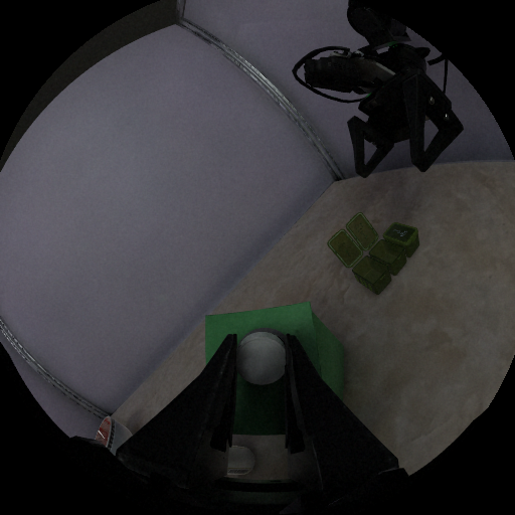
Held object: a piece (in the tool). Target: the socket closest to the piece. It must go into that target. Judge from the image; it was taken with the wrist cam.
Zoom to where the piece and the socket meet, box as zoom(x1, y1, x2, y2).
zoom(230, 270, 340, 380)
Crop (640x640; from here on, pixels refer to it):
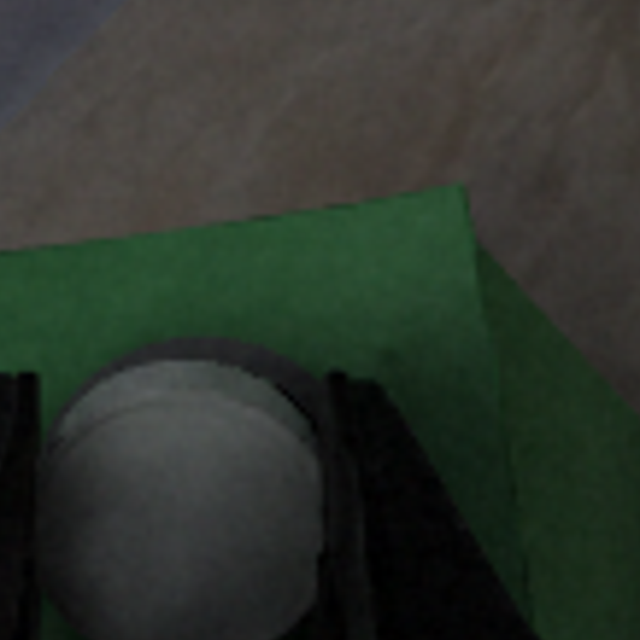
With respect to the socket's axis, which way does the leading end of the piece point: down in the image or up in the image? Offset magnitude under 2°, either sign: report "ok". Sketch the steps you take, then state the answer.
Leading end at (184, 493)
10 mm back along its center line: (182, 526)
If it were straight, that would be at (162, 491)
The difference has a component of 35.1 px down in the image
At about 10.38 px/mm, that's 35.1 / 10.38 = 3.4 mm
Its tail end leans asin(3.4 / 10) = 20° that way, so its leading end points up in the image
Final answer: Up
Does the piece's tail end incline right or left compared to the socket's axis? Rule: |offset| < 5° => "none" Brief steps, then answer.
Leading end at (184, 493)
10 mm back along its center line: (182, 526)
If it were straight, that would be at (162, 491)
The difference has a component of 18.7 px right
At about 10.73 px/mm, that's 18.7 / 10.73 = 1.7 mm
Its tail end leans asin(1.7 / 10) = 10° that way, so its leading end points left
Final answer: Right
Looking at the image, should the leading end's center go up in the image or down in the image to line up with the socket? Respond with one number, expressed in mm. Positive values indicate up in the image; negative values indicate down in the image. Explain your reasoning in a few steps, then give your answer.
Leading end at (184, 493), socket at (196, 498)
Gap along the axis ≈ 7.2 mm
Pushed straight in, it lands at (197, 494)
Its miss has a component of 3.8 px up in the image
Scale that way ≈ 8.96 px/mm
Offset = 3.8 / 8.96 = 0.4 mm
Final answer: -0.4
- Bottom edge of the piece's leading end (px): (185, 617)
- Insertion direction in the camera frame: [0.22, 0.50, 0.84]
